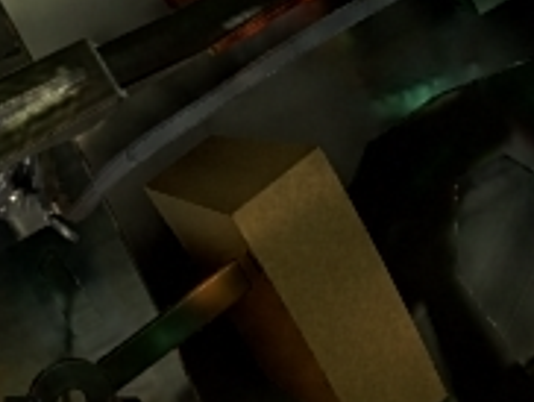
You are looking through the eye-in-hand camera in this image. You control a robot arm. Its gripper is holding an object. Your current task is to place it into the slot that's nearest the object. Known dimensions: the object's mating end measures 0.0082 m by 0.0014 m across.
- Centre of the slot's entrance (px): (254,263)
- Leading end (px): (245,272)
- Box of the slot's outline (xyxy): [242, 245, 265, 280]
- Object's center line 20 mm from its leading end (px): (170,330)
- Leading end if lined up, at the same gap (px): (247,268)
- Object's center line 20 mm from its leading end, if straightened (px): (170,330)
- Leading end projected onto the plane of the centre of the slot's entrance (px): (252,267)

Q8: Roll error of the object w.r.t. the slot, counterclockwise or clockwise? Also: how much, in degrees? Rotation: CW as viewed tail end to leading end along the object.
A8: Can't tell exactly from this view: somewhere between 24 deg clockwise and 11 deg counterclockwise. A closer look or another angle would help.

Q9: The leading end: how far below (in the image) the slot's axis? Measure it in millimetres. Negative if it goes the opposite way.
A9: 0.4

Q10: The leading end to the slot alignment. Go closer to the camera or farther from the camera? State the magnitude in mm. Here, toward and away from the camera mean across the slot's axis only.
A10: Can't tell exactly from this view: probably between 12.0 mm closer and 0.0 mm. I'd look again from closer, or from another side.
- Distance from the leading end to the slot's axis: 3.7 mm
